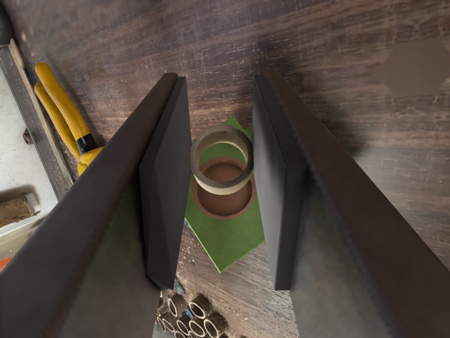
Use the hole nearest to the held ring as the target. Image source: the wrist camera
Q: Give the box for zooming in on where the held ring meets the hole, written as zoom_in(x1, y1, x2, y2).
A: zoom_in(160, 110, 310, 260)
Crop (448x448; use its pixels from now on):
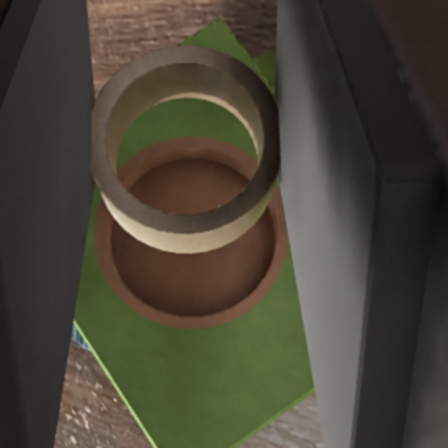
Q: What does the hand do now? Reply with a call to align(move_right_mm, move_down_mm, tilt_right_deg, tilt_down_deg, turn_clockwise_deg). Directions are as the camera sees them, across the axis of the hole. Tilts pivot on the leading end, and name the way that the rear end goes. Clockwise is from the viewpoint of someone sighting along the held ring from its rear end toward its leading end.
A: align(-0.4, 1.6, -1, 2, 0)
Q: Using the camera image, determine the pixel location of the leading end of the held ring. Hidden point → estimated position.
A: (187,165)
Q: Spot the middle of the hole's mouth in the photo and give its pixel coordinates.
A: (191,230)
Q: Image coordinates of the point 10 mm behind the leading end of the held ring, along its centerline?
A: (185,139)
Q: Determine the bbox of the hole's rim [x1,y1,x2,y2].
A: [105, 147, 277, 316]
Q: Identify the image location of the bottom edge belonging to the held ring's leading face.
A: (186,254)
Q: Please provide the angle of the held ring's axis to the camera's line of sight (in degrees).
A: 16 deg
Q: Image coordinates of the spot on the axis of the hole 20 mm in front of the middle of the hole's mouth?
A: (187,203)
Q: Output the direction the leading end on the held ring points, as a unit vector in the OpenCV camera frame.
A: [0.01, 0.26, 0.97]
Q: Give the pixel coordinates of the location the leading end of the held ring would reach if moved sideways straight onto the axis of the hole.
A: (183,179)
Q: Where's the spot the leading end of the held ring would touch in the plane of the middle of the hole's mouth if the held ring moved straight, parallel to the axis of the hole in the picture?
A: (194,219)
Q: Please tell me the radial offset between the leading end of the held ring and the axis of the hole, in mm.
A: 2 mm
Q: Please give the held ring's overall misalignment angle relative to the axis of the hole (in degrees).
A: 2 deg
